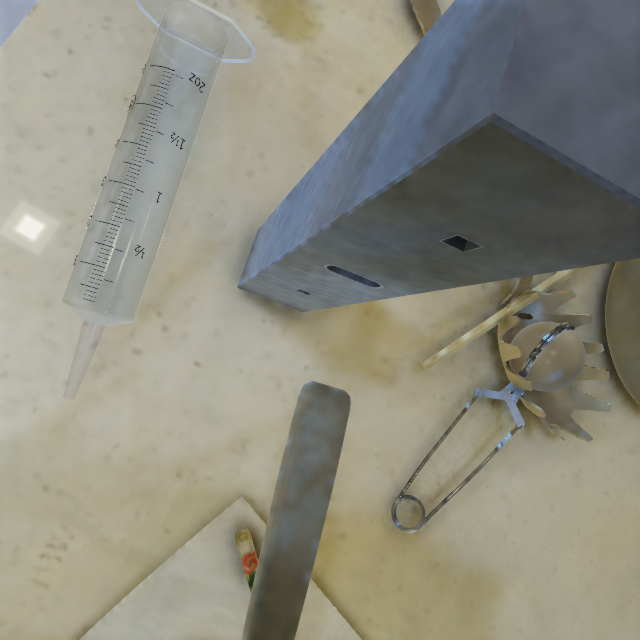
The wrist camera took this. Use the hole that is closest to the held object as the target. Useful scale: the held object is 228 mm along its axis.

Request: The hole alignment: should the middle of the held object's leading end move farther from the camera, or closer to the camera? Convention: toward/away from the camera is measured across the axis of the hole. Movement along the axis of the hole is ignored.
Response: farther

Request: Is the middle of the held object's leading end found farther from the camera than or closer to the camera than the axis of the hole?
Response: closer

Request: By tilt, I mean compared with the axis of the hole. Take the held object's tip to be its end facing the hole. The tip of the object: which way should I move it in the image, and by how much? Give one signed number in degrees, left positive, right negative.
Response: -4°

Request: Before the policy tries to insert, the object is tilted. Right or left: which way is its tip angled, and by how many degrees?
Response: Left, 4 degrees

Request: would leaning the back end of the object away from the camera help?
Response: yes

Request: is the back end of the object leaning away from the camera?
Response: no
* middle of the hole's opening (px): (353, 276)
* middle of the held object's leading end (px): (328, 385)
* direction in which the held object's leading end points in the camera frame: [0.24, -0.94, 0.26]
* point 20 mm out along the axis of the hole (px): (332, 341)
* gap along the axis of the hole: 32.3 mm
